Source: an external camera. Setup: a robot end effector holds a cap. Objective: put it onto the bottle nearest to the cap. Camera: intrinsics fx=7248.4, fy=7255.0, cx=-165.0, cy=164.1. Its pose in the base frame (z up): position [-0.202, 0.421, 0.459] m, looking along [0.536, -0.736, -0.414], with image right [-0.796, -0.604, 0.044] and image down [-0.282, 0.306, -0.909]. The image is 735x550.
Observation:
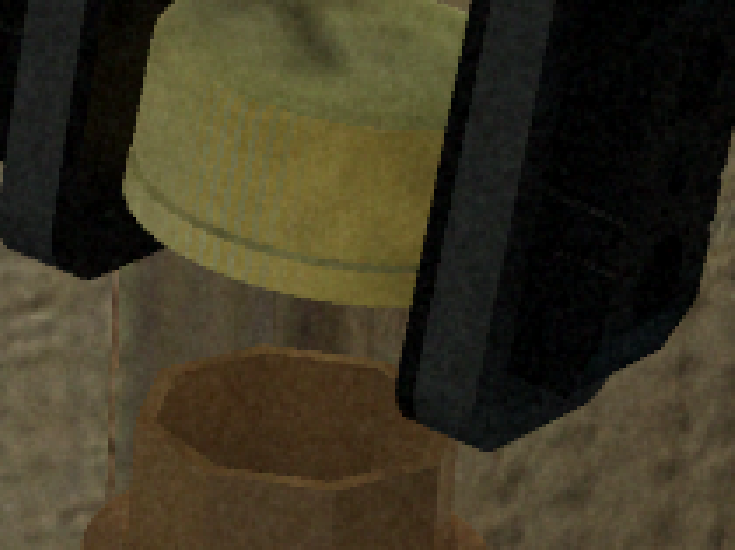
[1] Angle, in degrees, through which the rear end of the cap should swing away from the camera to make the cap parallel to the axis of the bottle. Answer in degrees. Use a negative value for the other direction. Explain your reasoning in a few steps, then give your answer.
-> Leading end at [323, 220]
10 mm back along its center line: [346, 98]
If it were straight, that would be at [333, 98]
The difference has a component of 1.5 px away from the camera
At about 5.41 px/mm, that's 1.5 / 5.41 = 0.3 mm
Its rear end leans asin(0.3 / 10) = 2° that way, so its leading end points towards the camera
Answer: -2
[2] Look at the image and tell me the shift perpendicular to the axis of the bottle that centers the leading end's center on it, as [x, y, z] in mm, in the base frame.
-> [0.6, 0.5, 0.0]
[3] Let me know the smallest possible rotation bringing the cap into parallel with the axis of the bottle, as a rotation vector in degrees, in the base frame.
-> [-4, 4, 0]
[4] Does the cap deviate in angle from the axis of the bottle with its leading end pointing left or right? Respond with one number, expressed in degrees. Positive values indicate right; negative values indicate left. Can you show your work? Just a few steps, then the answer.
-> Leading end at [323, 220]
10 mm back along its center line: [346, 98]
If it were straight, that would be at [333, 98]
The difference has a component of 12.9 px right
At about 13.5 px/mm, that's 12.9 / 13.5 = 1.0 mm
Its rear end leans asin(1.0 / 10) = 6° that way, so its leading end points left
Answer: -6
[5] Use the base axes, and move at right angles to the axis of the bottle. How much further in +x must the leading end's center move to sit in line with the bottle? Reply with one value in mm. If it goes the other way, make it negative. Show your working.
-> Move right ≈ -0.8 mm, along [-0.85, -0.53, 0.00]
Move away from the camera ≈ -0.1 mm, along [0.53, -0.85, 0.00]
x: -0.8 × -0.85 + -0.1 × 0.53 = 0.6 mm
Answer: 0.6
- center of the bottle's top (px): [298, 415]
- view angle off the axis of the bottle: 64°
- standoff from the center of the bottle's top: 16.3 mm
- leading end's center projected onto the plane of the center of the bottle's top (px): [308, 416]
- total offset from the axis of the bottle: 0.8 mm
